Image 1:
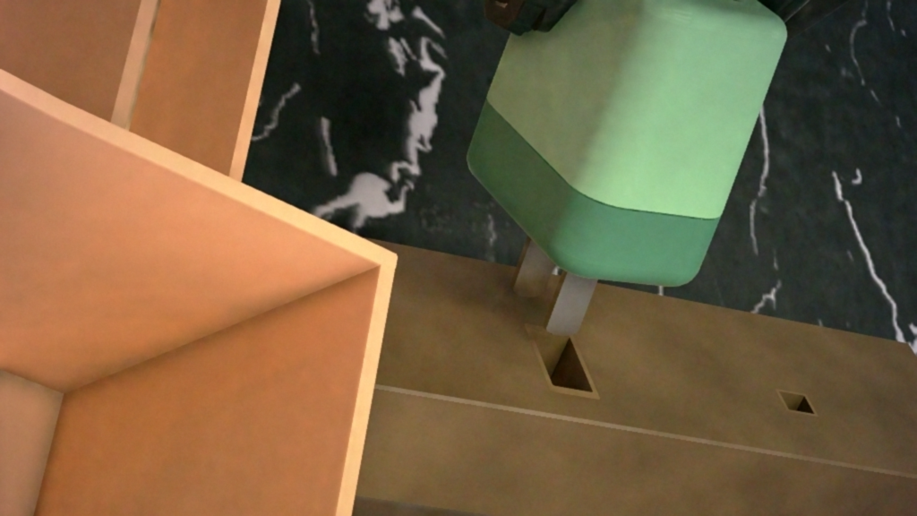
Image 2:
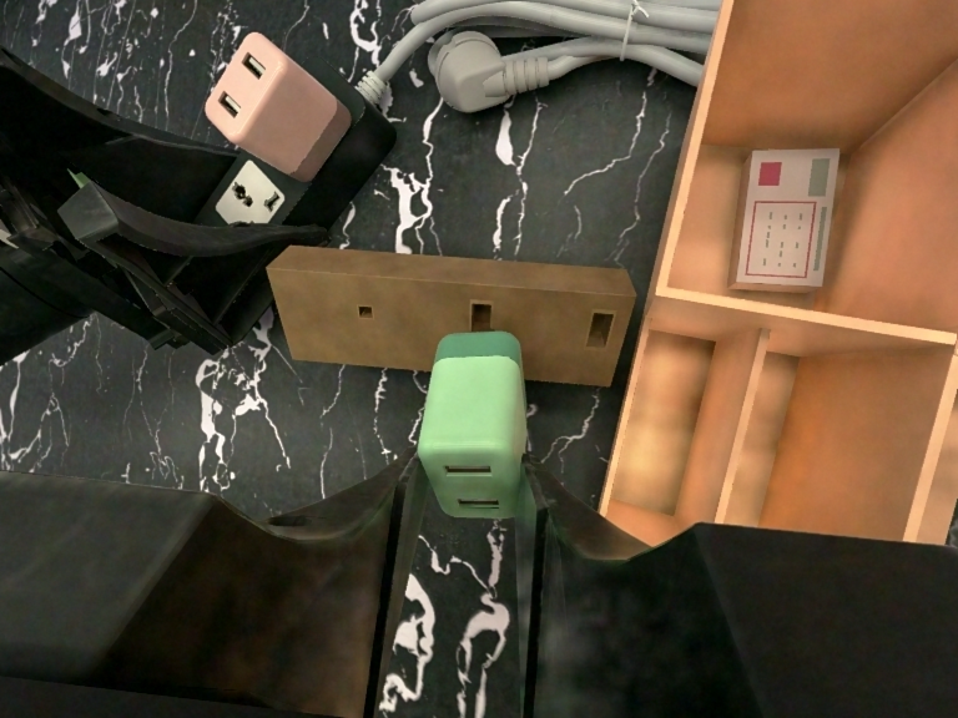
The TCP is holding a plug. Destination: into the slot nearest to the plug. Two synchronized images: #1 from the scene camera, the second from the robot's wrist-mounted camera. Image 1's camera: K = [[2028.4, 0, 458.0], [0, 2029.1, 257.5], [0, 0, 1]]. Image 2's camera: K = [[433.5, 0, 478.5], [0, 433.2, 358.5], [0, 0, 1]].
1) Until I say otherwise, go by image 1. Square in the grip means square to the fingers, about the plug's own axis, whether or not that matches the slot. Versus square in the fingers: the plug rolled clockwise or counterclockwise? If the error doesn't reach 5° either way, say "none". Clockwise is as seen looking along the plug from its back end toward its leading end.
counterclockwise
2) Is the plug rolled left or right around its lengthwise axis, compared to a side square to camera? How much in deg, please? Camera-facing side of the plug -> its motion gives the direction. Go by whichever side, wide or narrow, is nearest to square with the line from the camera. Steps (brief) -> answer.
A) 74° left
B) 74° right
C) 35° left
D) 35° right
Across its leading end, its midline runs from (524, 312) to (557, 316)
Square to the camera, that would run from (523, 307) to (559, 321)
So it's rolled about 35° right
Final answer: D
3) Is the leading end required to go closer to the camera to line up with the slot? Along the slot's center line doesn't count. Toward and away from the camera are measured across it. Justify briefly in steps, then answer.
Image 1: leading end at (541, 314), slot at (561, 360)
Image 2: leading end at (488, 342), slot at (480, 321)
Let g be the gap along the axis, d the offset away from image 1's camera, and s the offset to the right in image 1
s ≈ -6.1 mm
In image 1 it looks 5.4 mm out along the axis: 0.87 g + 0.5 d + 0.01 s = 5.4
In image 2 it looks 7.2 mm out along the axis: 0.54 g + 0.78 d - 0.31 s = 7.2
Solving: g = 3.9 mm, d = 4.1 mm
Final answer: yes
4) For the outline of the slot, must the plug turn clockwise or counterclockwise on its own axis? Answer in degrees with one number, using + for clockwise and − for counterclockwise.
10
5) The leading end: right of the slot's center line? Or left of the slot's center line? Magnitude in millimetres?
left, 6.1 mm
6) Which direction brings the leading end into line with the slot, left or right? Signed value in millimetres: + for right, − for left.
6.1
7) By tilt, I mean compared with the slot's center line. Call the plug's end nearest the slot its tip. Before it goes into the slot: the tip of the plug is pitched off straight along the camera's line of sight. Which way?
Toward the lens
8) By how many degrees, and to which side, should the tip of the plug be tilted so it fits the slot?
4° to the left
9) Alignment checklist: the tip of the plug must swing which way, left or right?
left
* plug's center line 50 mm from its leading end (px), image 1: (646, 33)
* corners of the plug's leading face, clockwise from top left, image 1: (506, 291), (538, 294), (576, 337), (543, 335)
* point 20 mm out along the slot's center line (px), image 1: (608, 260)
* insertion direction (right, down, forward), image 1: [-0.34, 0.81, 0.47]
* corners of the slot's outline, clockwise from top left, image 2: (472, 303), (491, 304), (489, 338), (471, 337)
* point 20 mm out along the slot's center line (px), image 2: (475, 352)
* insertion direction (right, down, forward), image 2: [0.09, -0.61, 0.79]
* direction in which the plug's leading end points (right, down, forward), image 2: [0.09, -0.70, 0.71]
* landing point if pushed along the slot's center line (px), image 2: (489, 336)
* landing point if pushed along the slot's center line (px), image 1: (532, 333)
